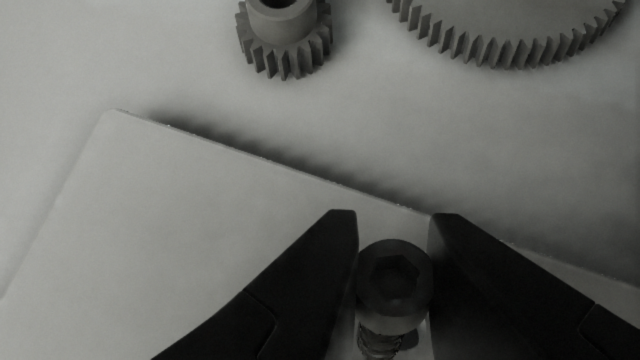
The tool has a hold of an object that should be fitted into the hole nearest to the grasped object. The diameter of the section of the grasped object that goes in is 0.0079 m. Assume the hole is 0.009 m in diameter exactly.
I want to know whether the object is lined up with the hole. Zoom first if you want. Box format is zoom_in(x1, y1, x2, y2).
zoom_in(300, 180, 480, 360)
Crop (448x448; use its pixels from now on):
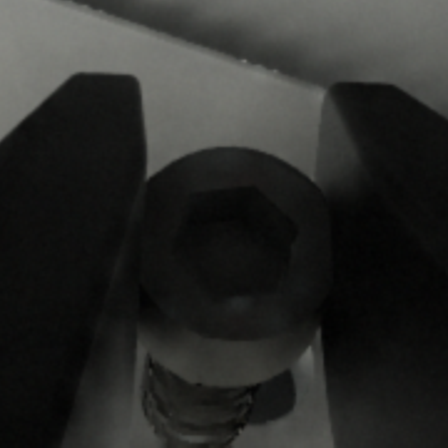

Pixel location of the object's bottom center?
(195, 398)

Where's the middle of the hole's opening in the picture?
(252, 362)

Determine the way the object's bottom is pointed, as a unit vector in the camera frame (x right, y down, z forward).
[-0.01, 0.51, 0.86]

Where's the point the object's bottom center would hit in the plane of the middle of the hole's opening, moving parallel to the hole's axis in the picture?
(191, 415)

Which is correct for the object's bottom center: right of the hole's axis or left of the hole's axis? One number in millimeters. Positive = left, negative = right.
+4.7

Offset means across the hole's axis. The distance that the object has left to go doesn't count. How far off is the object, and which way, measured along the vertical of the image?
3.9 mm toward the bottom

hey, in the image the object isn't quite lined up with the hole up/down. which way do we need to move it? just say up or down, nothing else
up

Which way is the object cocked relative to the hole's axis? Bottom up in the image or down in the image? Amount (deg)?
9.5° down

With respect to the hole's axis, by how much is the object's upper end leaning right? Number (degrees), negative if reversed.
+2.8

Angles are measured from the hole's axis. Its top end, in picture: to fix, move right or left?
left

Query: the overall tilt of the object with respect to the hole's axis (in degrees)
9.9

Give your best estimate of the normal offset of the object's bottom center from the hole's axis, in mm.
6.1
